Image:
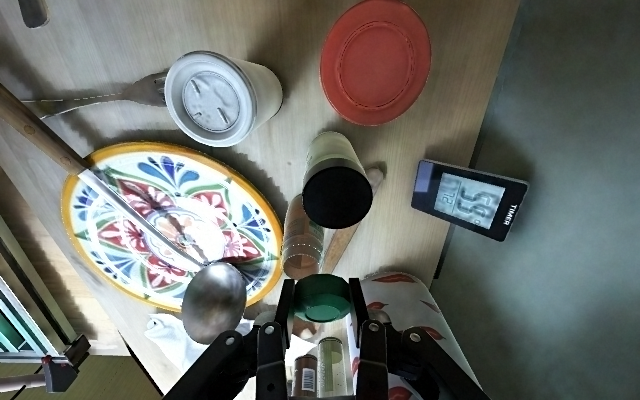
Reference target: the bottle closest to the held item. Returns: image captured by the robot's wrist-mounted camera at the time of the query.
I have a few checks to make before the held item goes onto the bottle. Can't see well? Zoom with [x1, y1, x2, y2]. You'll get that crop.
[230, 190, 380, 340]
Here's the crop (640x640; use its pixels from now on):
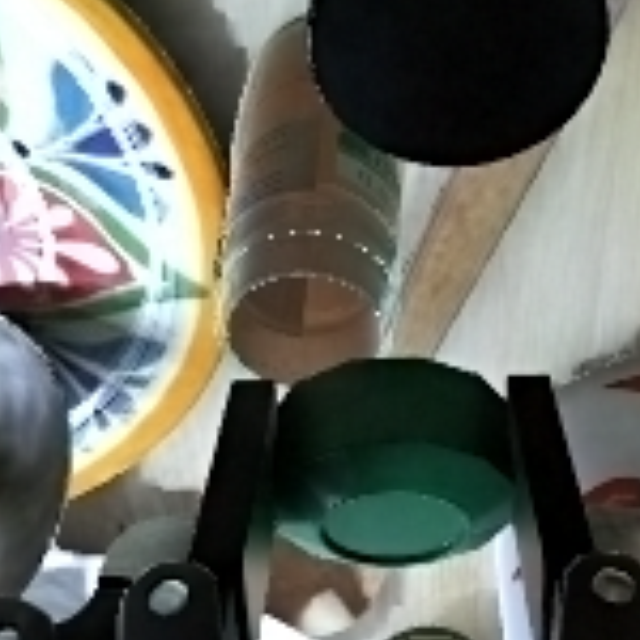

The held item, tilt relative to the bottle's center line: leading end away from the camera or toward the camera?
toward

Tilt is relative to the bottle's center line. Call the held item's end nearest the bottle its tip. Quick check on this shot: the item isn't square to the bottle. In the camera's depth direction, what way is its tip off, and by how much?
Toward the camera, 10°

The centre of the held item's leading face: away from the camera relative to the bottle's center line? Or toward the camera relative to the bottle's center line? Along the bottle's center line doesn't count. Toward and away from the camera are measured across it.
toward

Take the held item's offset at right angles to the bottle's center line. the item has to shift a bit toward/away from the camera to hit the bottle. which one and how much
away, 6.7 mm
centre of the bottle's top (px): (304, 337)
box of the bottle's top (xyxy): [216, 269, 393, 399]
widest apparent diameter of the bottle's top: 177 px
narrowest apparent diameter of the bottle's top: 129 px
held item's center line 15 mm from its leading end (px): (393, 515)
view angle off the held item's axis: 59 degrees
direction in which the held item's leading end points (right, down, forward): [-0.02, -0.61, 0.79]
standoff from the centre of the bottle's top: 26.3 mm
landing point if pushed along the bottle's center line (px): (389, 314)
